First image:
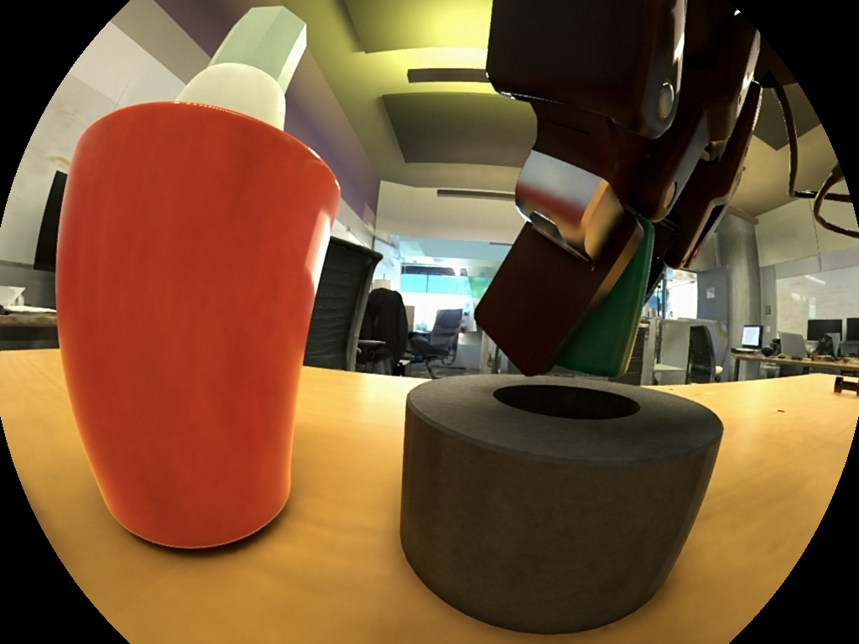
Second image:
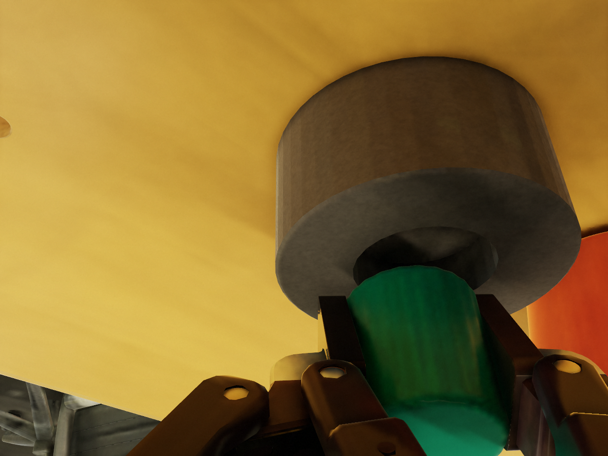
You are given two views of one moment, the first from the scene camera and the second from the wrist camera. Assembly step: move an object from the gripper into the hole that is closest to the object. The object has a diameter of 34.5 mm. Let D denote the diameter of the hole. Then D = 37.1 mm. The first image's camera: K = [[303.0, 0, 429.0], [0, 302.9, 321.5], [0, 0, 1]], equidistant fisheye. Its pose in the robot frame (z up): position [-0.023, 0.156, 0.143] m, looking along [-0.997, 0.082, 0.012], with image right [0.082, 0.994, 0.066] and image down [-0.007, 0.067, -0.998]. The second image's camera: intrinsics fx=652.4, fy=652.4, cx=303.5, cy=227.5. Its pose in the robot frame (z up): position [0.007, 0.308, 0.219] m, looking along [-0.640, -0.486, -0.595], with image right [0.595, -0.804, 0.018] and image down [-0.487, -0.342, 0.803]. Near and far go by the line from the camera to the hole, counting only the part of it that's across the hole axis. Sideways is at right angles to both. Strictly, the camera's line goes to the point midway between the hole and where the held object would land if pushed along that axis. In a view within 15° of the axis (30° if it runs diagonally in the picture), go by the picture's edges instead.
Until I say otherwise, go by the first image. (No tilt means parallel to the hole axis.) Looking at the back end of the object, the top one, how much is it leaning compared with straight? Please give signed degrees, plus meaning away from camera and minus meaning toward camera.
-4.8°
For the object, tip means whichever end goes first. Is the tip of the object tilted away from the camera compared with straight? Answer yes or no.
yes
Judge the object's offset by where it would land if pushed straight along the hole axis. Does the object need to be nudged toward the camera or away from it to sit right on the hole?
Toward it
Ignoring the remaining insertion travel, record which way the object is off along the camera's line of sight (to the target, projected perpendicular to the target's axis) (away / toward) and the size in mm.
Away, 6 mm
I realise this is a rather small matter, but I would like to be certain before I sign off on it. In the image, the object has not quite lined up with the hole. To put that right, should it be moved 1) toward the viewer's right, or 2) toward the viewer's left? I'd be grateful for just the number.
1
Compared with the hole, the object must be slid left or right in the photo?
Right
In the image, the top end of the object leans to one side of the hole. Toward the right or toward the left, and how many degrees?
Toward the right, 12.1°
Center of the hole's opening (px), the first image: (567, 398)
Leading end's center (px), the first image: (563, 356)
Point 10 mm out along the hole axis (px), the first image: (571, 357)
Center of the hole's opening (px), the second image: (424, 269)
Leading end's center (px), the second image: (408, 310)
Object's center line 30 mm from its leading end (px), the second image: (426, 411)
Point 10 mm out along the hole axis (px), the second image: (429, 302)
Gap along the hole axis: 10 mm
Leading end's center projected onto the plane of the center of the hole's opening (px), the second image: (404, 278)
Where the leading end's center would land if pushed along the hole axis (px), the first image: (559, 393)
